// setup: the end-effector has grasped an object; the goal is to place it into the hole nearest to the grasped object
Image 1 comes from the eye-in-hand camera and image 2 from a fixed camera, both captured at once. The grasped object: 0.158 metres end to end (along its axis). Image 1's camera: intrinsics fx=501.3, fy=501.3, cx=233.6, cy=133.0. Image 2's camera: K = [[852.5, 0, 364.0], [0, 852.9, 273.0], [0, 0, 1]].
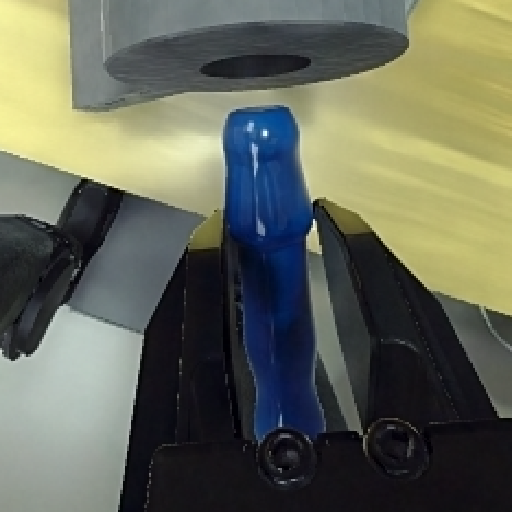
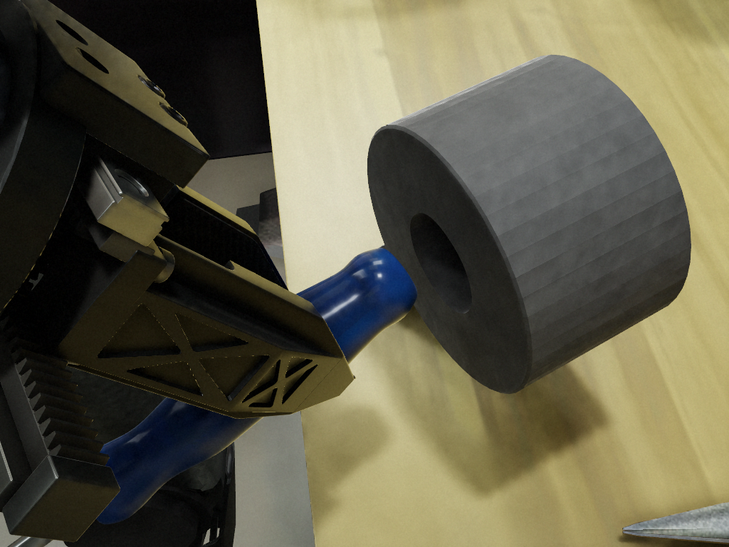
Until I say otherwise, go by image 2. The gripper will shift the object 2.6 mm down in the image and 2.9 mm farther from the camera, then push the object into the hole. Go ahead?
Not yet. Tilt the object's back end 9° up in the image and 8° closer to the camera, pivoting on its leading end. Then make that move, and push it straight in.
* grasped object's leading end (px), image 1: [258, 108]
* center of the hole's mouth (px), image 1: [255, 67]
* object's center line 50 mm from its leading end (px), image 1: [276, 305]
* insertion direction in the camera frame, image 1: [-0.07, -0.99, 0.08]
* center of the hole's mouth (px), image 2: [439, 263]
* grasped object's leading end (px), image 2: [401, 271]
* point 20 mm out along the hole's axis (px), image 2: [370, 298]
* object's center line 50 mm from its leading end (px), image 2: [231, 395]
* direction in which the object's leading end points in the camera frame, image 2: [0.80, -0.58, 0.13]
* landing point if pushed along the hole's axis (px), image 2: [438, 252]
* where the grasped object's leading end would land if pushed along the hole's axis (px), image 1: [254, 63]
